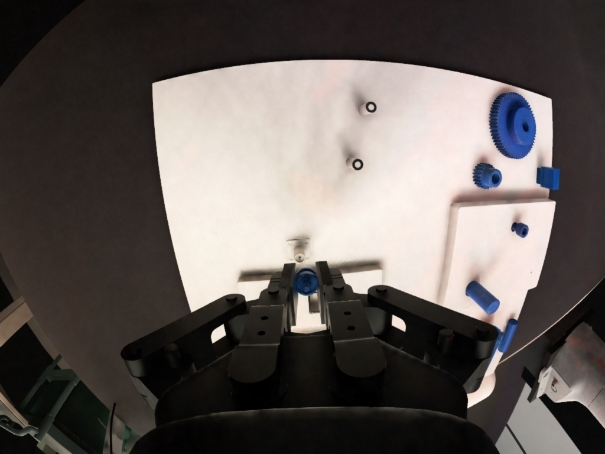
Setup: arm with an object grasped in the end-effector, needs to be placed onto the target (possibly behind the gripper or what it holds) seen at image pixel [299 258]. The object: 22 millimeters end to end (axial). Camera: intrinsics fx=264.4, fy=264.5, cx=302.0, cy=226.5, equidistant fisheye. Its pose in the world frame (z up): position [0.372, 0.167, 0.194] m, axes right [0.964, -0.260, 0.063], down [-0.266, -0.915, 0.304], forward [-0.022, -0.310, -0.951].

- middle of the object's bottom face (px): (306, 277)
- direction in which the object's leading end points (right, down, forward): [0.01, -0.08, 1.00]
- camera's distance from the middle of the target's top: 18.8 cm
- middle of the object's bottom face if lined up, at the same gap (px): (302, 274)
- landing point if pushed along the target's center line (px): (304, 261)
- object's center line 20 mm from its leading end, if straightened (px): (309, 294)

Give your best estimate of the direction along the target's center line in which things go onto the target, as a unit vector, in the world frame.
[0.00, 0.00, -1.00]

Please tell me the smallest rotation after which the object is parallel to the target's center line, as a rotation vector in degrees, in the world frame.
[14, 1, 0]

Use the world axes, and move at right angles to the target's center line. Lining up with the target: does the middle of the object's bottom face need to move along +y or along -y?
+y

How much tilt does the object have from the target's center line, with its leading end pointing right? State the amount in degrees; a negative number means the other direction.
3

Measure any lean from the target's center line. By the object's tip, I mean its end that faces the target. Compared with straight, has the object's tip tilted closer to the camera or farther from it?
Farther from the camera.

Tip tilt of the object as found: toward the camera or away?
As found, the tip is tilted 14° away from the camera.

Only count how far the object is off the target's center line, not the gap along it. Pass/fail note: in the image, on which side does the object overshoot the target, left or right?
Right

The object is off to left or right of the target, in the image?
Right
